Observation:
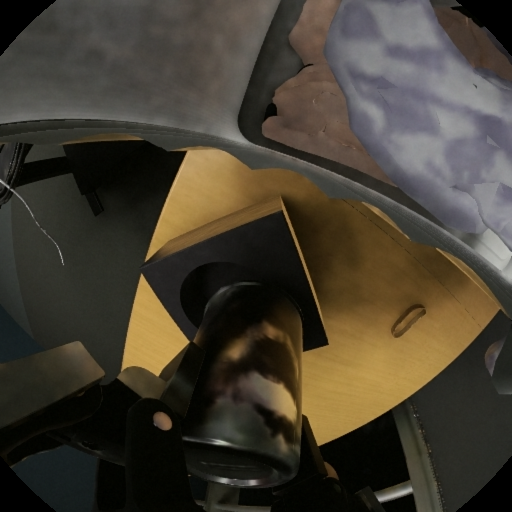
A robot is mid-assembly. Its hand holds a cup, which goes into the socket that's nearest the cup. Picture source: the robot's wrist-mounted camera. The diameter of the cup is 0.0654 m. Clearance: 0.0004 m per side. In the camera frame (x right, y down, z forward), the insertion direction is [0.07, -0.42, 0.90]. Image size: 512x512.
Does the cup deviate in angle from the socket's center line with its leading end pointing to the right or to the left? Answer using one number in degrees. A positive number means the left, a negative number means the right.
-3
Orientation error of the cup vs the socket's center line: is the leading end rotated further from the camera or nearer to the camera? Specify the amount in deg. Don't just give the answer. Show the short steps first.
Leading end at [253, 327]
50 mm back along its center line: [241, 387]
If it were straight, that would be at [244, 396]
The difference has a component of 7.5 px nearer to the camera
At about 1.03 px/mm, that's 7.5 / 1.03 = 7.3 mm
Its tail end leans asin(7.3 / 50) = 8° that way, so its leading end points further from the camera
Answer: 8° further
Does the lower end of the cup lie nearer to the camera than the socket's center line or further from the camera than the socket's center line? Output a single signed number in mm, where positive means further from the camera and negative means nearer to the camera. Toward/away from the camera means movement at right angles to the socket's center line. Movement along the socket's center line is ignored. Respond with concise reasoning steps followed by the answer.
Leading end at [253, 327], socket at [227, 307]
Gap along the axis ≈ 8.3 mm
Pushed straight in, it lands at [254, 318]
Its miss has a component of 6.0 px further from the camera
Scale that way ≈ 1.15 px/mm
Offset = 6.0 / 1.15 = 5.2 mm
Answer: 5.2
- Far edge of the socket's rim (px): [222, 340]
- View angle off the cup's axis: 35°
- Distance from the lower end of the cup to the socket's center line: 19.4 mm
